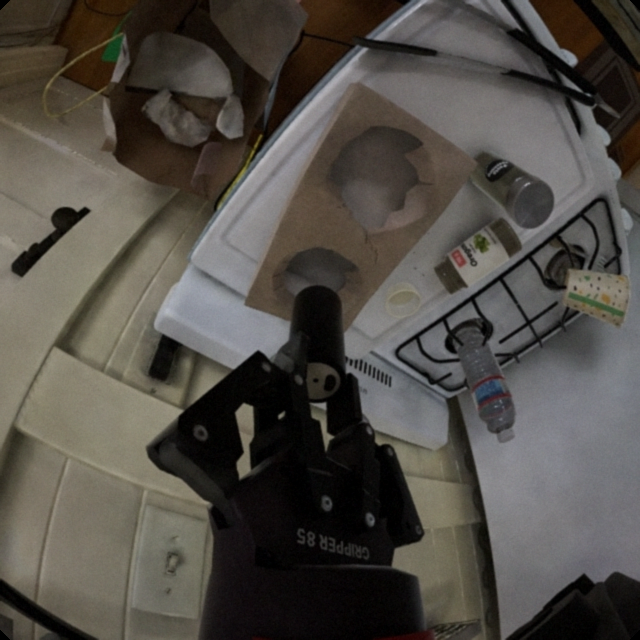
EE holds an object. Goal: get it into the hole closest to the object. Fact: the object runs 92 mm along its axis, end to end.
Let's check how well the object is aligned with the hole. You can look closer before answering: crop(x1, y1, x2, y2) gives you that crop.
crop(190, 220, 460, 490)
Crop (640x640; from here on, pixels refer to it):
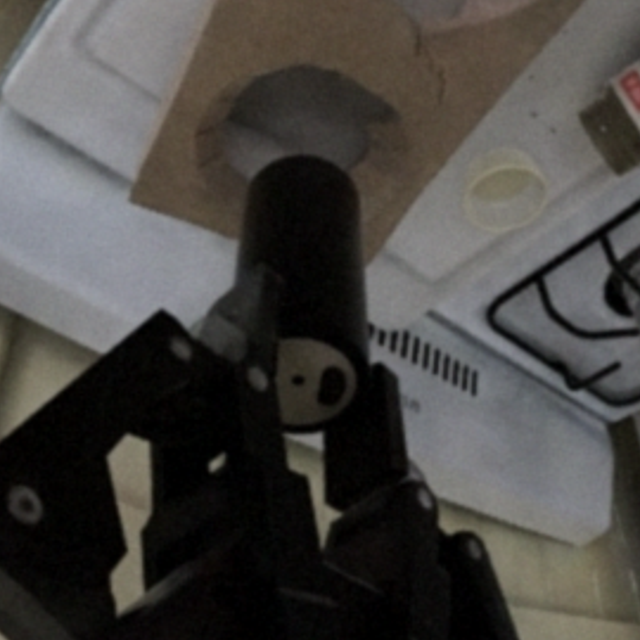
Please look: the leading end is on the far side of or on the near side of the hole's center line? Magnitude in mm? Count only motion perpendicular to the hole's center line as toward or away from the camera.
far side, 1 mm
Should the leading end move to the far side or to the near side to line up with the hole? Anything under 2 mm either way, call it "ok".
ok
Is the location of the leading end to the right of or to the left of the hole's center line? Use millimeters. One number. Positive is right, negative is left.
0
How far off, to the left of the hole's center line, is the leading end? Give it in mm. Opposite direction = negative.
0
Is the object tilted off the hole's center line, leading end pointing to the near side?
no
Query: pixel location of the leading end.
(302,205)
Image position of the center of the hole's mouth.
(302,156)
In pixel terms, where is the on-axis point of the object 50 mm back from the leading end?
(299,287)
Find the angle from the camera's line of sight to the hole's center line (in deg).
38 degrees
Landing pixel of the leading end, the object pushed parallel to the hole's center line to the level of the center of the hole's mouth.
(302,158)
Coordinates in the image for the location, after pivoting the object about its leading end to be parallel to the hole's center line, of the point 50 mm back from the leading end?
(302,316)
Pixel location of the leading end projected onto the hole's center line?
(302,203)
